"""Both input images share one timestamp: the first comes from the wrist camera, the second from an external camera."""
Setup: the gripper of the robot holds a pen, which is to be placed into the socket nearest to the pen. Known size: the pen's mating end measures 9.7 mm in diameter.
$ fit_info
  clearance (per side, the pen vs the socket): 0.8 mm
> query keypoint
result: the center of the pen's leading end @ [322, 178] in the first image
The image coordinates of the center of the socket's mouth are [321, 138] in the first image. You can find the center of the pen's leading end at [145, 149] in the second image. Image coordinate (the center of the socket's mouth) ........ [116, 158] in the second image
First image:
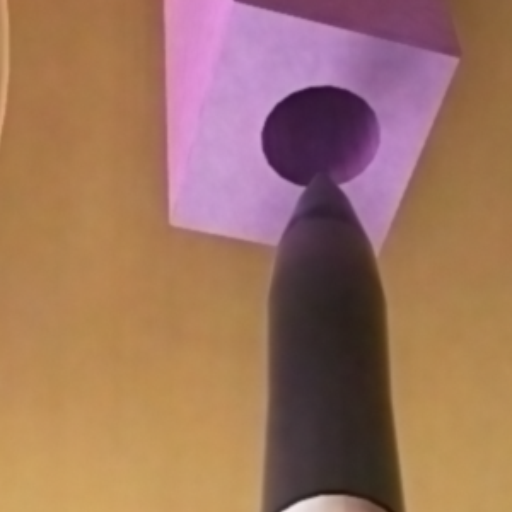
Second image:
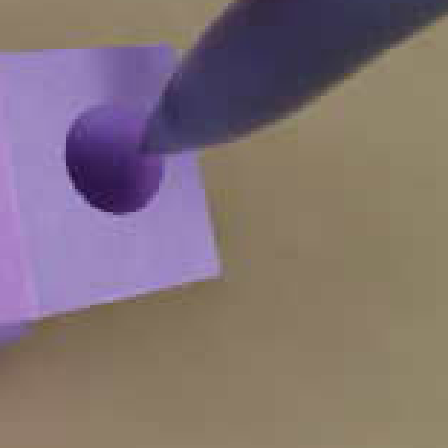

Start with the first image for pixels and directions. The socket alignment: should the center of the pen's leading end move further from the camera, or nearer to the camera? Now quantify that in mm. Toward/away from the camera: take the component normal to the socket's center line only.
0.1 mm nearer
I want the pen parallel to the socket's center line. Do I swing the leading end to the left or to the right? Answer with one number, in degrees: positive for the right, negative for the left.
-3
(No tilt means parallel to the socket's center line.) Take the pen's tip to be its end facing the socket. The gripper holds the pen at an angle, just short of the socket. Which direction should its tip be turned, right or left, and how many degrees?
Left, 3 degrees
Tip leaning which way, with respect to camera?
Away from the camera.
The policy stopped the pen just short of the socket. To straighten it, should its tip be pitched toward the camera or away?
Its tip should be pitched toward the camera.
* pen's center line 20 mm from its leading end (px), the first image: [326, 293]
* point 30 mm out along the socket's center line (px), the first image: [353, 351]
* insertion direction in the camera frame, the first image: [-0.12, -0.74, 0.66]
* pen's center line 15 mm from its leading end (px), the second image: [217, 94]
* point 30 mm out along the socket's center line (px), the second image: [310, 83]
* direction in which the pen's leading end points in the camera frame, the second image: [-0.45, 0.31, 0.84]
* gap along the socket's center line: 6.2 mm
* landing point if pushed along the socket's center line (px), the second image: [113, 161]
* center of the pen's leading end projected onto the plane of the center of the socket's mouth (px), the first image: [316, 140]
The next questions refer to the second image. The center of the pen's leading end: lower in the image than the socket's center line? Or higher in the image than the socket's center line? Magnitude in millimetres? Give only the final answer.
0.2 mm lower
